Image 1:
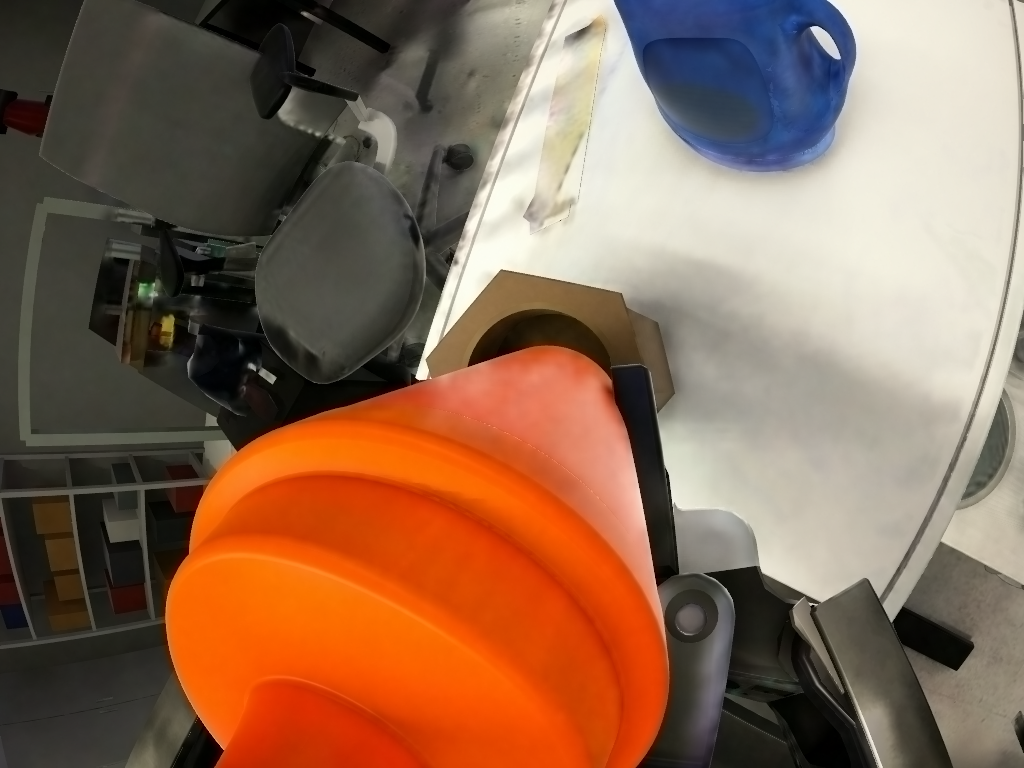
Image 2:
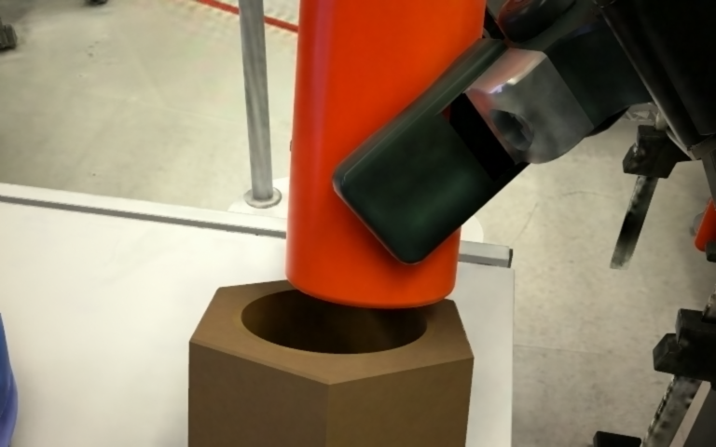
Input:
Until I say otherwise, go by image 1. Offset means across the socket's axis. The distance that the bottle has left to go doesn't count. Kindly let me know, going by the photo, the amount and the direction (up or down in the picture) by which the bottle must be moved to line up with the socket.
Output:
Up, 7.4 mm

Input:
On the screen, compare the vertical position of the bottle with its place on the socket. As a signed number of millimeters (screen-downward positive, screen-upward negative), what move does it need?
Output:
-7.4 mm

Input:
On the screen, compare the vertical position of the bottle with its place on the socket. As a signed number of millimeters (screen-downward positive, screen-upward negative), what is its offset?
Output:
+7.4 mm

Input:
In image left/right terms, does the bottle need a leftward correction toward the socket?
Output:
Yes

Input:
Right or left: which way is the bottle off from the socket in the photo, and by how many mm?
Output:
Right, 3.1 mm
